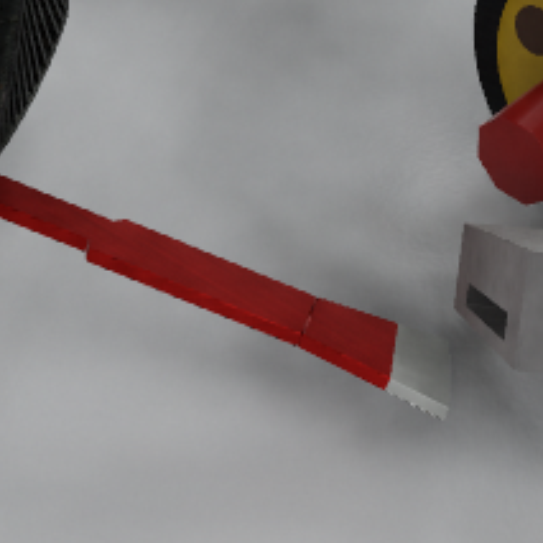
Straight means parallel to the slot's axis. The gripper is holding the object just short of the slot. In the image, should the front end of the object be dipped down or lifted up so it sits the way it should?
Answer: up
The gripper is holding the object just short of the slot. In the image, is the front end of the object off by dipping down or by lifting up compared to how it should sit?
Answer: down
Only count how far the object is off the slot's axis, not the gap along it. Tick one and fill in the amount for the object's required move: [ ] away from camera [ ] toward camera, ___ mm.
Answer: Toward camera, 15 mm
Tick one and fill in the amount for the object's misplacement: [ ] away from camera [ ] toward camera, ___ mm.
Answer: Away from camera, 15 mm
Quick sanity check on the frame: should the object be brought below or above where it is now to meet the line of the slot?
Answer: Above
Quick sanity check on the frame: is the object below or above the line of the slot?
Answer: Below
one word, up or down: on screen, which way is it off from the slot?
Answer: down
